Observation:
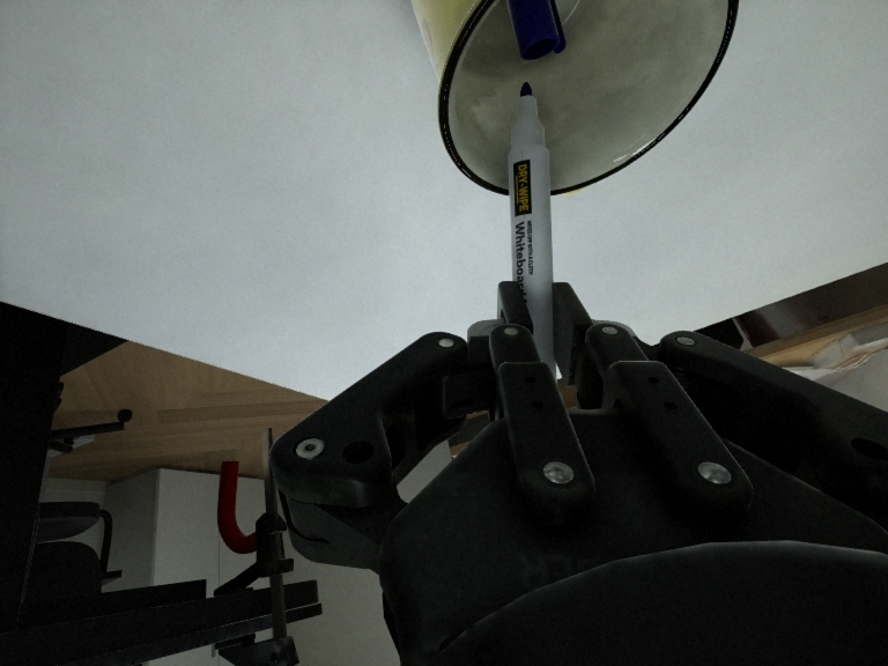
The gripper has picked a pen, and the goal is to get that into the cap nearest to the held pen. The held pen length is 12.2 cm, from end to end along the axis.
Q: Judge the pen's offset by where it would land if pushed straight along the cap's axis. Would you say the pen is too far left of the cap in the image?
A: Yes
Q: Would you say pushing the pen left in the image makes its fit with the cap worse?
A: Yes
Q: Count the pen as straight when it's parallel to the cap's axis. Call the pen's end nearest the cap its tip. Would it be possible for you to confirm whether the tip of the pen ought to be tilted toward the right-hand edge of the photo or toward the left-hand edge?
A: It ought to be tilted toward the left-hand edge.
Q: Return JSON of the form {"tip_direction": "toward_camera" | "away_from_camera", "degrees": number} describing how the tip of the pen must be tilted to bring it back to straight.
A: {"tip_direction": "toward_camera", "degrees": 12}
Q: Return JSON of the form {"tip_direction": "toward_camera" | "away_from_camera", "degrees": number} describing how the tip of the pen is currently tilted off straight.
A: {"tip_direction": "away_from_camera", "degrees": 12}
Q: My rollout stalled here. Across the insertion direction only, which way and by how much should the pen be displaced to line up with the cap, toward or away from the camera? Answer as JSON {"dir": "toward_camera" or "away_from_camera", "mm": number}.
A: {"dir": "away_from_camera", "mm": 9}
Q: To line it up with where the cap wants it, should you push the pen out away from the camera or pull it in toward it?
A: Push out
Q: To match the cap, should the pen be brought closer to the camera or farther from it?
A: Farther
